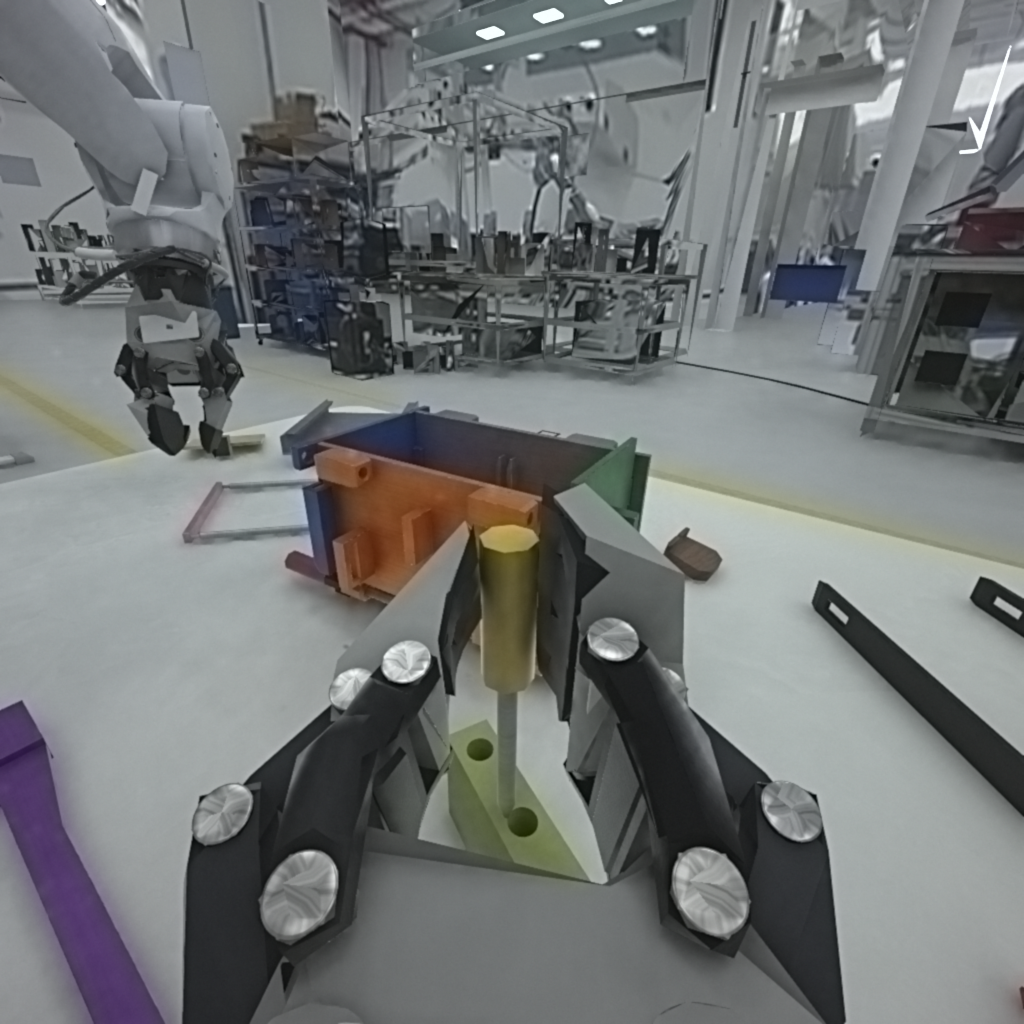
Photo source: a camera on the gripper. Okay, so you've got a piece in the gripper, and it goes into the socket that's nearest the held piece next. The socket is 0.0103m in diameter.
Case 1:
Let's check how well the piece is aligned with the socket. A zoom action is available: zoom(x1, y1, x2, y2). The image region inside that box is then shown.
zoom(460, 760, 570, 870)
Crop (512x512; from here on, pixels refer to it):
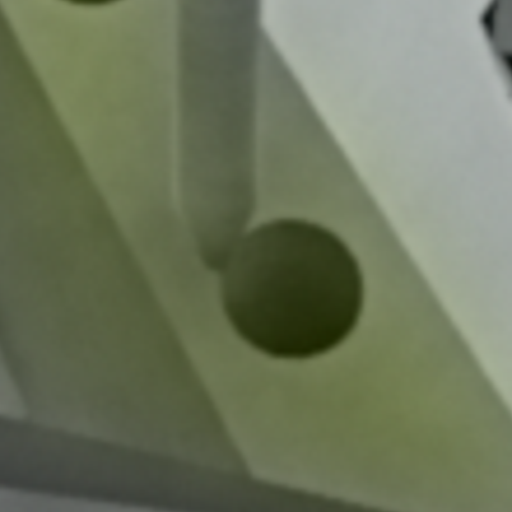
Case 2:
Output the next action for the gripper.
Move the piece 6 mm right. Then push it straight in.
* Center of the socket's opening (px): (292, 287)
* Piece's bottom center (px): (215, 259)
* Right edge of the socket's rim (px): (364, 292)
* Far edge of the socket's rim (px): (294, 218)
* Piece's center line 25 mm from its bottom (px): (217, 12)
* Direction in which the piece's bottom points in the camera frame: [-0.01, 0.91, 0.42]
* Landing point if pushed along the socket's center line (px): (214, 273)
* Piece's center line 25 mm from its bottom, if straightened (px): (223, 18)
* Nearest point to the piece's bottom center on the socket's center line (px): (292, 274)
